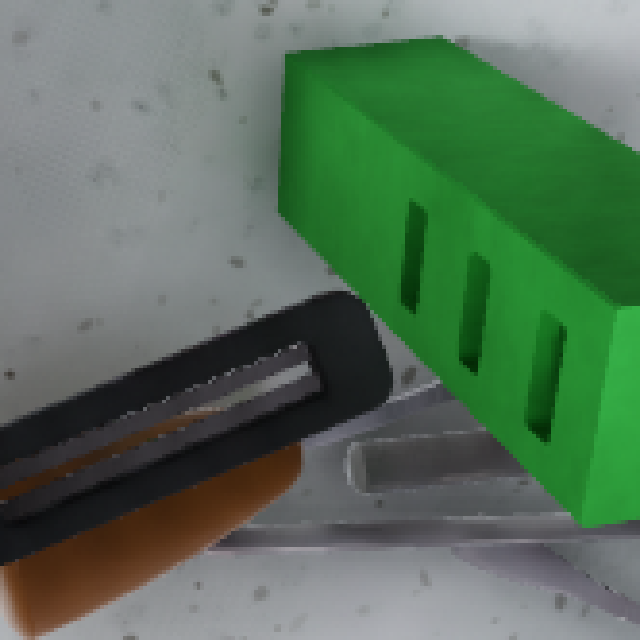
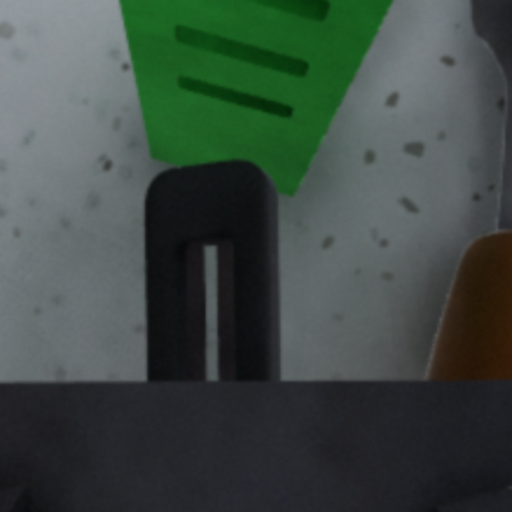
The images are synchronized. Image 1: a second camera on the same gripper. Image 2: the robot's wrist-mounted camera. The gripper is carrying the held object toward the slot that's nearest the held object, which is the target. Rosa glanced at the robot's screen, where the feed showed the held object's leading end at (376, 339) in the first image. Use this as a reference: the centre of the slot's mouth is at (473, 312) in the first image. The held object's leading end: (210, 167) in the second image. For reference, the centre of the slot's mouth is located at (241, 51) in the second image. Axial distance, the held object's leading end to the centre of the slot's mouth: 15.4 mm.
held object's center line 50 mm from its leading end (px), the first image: (17, 488)
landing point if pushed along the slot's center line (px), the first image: (487, 323)
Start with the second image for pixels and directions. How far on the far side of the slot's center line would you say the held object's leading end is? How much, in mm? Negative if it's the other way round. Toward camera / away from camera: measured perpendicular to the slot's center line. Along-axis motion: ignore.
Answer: -3.6
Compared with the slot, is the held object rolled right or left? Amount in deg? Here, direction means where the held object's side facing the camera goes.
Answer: left, 26.0°
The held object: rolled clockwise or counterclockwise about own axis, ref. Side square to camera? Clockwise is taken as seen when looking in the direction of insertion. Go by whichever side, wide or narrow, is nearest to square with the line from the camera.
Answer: counterclockwise
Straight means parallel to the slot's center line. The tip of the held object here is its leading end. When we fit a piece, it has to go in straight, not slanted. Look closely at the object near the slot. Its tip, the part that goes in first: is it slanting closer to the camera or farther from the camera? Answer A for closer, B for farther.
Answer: B
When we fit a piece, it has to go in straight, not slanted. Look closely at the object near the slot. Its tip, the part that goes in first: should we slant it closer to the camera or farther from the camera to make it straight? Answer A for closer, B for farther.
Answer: A
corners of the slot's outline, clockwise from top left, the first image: (469, 246), (491, 264), (477, 378), (456, 357)
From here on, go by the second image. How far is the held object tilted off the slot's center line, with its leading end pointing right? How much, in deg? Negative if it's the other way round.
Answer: -14.1
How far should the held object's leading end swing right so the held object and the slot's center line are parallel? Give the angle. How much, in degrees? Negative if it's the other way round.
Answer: 14.1
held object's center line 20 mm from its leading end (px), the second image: (212, 334)
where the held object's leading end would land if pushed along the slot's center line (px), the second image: (240, 39)
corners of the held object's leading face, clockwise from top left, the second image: (147, 168), (257, 153), (273, 166), (167, 179)
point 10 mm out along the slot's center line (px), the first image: (402, 322)
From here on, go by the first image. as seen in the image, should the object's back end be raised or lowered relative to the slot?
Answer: it should be raised.
